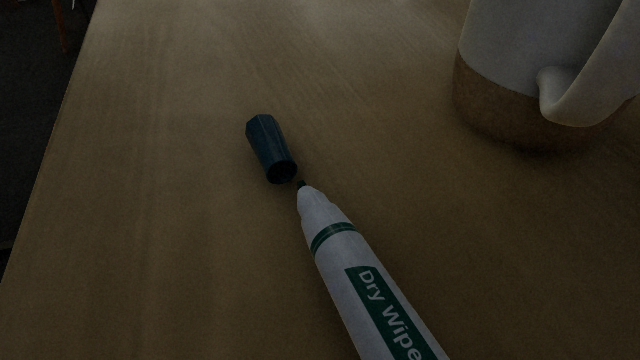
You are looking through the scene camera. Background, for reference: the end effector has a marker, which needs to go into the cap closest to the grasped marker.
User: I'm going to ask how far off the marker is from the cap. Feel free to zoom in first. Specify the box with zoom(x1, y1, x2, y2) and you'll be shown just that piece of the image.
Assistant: zoom(230, 140, 340, 250)
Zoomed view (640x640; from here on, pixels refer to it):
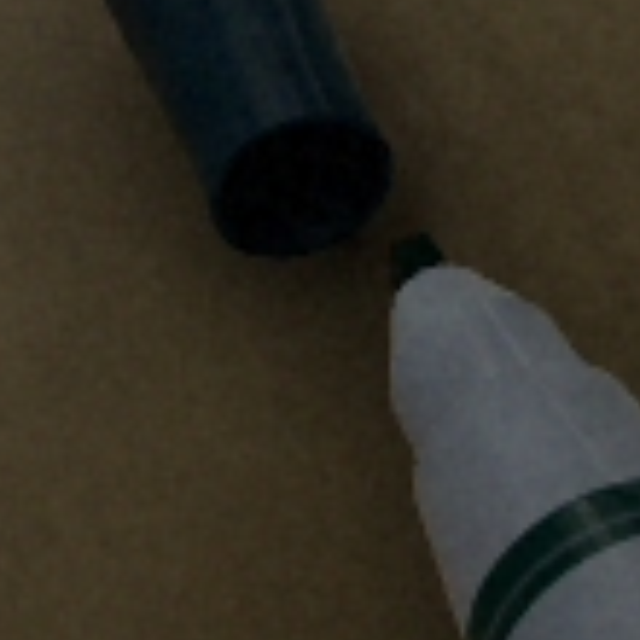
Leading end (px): (403, 253)
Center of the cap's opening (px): (302, 188)
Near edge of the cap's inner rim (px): (274, 132)
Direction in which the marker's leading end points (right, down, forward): [-0.36, -0.54, 0.76]
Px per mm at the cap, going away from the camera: 9.3
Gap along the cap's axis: 10.4 mm
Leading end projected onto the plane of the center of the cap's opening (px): (357, 162)

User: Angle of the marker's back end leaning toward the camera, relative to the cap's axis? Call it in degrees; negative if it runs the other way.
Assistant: 9.2
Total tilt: 9.4 degrees
